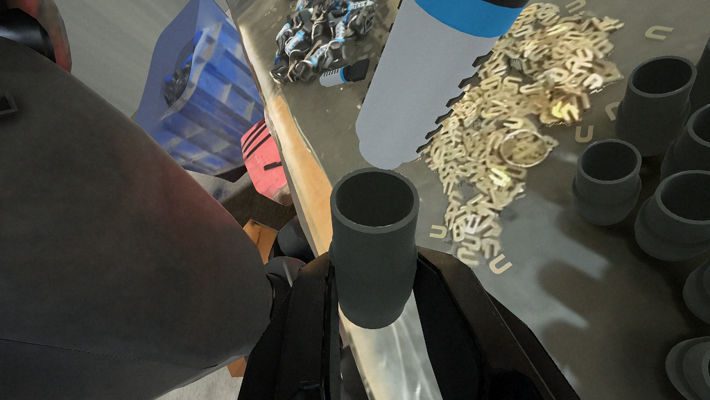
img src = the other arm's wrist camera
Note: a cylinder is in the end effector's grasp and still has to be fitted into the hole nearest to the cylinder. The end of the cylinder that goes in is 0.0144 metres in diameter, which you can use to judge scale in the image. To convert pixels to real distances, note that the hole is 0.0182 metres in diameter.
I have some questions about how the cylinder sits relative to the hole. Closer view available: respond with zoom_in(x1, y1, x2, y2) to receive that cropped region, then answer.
zoom_in(260, 0, 590, 330)
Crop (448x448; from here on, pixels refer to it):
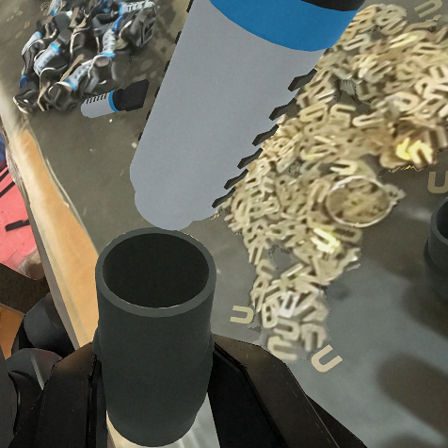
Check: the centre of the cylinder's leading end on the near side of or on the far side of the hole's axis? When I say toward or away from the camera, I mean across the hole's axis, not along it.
Far side
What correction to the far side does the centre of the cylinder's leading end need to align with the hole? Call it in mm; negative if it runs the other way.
-2.4
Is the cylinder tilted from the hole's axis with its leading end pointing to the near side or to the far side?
Far side
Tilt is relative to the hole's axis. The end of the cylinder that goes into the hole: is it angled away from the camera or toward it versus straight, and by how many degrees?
Away from the camera, 9°
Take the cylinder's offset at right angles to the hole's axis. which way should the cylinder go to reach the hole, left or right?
left
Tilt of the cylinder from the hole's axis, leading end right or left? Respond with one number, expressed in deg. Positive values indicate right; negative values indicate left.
-19
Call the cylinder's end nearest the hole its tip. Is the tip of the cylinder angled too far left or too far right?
Too far left
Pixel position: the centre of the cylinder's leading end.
(164, 205)
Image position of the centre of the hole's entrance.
(155, 265)
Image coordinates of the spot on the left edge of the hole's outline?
(102, 264)
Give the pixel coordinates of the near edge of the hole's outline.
(154, 307)
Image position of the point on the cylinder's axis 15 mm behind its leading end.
(205, 127)
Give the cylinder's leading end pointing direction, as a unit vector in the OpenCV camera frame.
[-0.28, 0.55, 0.79]
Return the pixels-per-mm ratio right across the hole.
5.9
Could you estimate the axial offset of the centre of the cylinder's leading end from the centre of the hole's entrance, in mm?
10.9
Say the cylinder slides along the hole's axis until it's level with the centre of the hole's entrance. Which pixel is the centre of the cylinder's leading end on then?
(163, 255)
